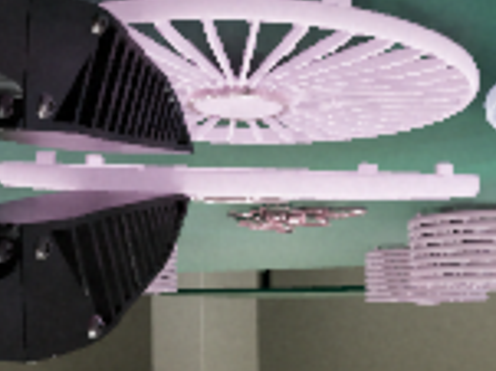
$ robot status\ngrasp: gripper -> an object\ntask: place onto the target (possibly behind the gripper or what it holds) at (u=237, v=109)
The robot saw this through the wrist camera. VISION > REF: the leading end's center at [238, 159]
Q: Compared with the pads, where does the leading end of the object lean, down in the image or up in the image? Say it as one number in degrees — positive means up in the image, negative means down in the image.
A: +89.1

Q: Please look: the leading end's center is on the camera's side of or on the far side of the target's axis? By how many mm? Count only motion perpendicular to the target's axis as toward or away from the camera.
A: Can't tell exactly from this view: probably between 1.0 mm to the camera's side and 16.0 mm to the far side. I'd look again from closer, or from another side.

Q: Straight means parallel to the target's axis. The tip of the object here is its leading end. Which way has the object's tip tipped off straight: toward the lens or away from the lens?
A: Toward the lens, by 9.7°.
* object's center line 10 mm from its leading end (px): [237, 193]
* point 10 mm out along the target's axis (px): [236, 143]
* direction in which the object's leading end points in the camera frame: [0.03, -1.00, 0.01]
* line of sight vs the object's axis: 89.6°
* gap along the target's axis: 14.3 mm
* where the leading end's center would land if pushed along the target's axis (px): [239, 111]
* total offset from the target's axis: 2.6 mm
